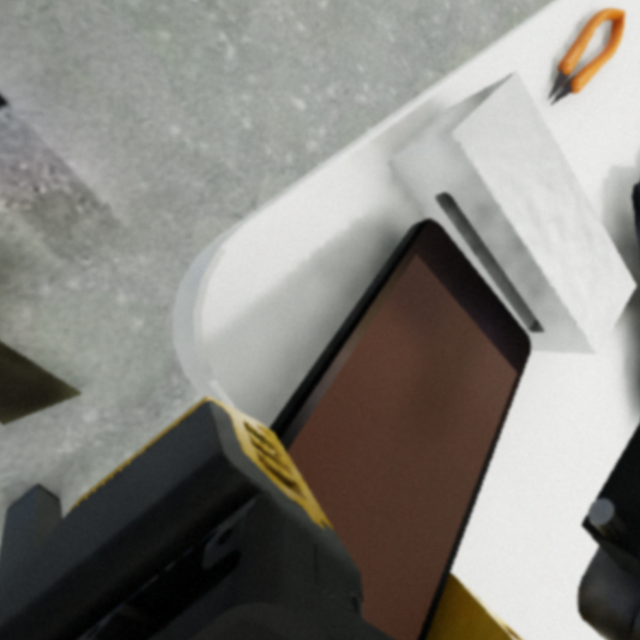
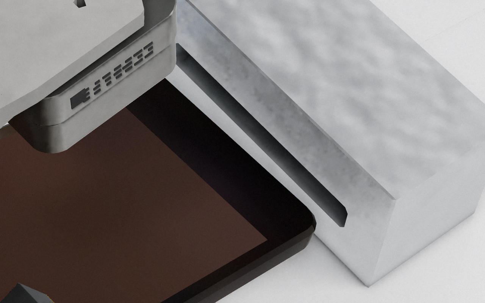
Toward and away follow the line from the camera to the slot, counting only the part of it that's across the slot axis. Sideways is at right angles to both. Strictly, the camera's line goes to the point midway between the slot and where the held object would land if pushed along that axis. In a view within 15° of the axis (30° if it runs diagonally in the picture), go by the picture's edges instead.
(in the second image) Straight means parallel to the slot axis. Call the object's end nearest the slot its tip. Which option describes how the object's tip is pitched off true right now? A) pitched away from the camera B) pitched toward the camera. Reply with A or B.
A
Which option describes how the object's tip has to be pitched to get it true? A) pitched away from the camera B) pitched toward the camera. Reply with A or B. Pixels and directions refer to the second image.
B
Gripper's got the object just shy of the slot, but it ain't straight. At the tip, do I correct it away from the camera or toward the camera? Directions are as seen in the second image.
Toward
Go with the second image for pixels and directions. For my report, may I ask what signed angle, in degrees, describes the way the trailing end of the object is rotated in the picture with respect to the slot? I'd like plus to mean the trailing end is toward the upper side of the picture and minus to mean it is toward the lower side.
+3°
